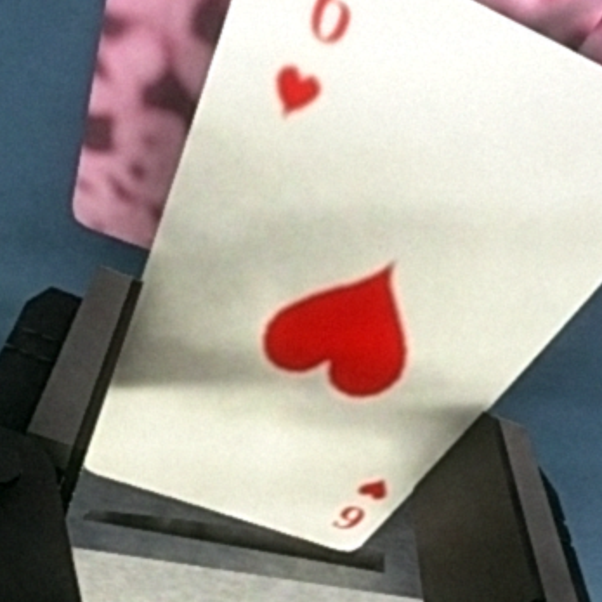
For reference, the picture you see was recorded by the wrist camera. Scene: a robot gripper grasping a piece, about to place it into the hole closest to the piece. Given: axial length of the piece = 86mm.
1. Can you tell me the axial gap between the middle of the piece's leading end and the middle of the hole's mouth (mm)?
6.5

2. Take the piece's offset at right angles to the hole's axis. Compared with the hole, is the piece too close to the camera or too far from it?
Too far

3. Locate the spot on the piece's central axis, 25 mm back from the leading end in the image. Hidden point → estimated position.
(274, 424)

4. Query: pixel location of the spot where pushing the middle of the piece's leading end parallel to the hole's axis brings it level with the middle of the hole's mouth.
(218, 529)

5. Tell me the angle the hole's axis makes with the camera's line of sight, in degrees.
30

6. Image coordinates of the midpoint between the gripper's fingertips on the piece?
(292, 402)

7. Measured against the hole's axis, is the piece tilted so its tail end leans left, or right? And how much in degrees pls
15° right

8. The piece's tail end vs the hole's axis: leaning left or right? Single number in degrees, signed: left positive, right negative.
-15

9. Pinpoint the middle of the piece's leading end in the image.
(221, 512)

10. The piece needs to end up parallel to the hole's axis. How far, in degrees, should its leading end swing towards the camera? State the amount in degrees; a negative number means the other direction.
-10
